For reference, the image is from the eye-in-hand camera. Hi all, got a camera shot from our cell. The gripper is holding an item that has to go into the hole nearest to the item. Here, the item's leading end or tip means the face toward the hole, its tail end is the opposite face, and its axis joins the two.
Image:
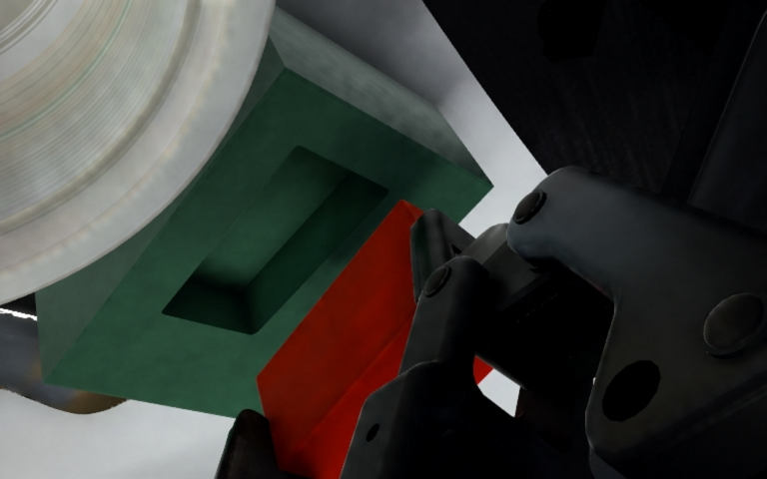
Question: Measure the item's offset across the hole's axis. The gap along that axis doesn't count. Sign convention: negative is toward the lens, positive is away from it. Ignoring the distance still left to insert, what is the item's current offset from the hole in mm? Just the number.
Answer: -1.0

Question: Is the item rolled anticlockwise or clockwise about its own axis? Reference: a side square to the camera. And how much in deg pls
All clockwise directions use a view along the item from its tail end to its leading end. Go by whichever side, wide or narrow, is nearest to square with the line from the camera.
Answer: Anticlockwise, 33°

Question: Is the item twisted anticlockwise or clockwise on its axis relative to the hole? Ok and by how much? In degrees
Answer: 0°

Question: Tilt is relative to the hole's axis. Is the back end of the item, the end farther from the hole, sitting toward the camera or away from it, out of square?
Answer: Toward the camera

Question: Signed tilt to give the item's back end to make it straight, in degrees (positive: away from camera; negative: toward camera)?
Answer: +8°

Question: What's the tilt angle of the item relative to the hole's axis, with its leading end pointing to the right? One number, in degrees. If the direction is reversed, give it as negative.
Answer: 1

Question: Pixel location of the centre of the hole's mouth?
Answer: (275, 251)

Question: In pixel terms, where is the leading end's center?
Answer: (369, 310)

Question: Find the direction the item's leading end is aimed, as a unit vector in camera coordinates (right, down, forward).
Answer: [-0.30, -0.57, 0.77]

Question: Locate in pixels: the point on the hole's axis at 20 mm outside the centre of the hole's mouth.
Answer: (296, 305)

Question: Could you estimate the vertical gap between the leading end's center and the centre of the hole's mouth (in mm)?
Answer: 31.4 mm

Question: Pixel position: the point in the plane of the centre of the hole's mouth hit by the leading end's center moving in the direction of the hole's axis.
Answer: (329, 226)

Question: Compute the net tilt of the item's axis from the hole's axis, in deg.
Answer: 8°
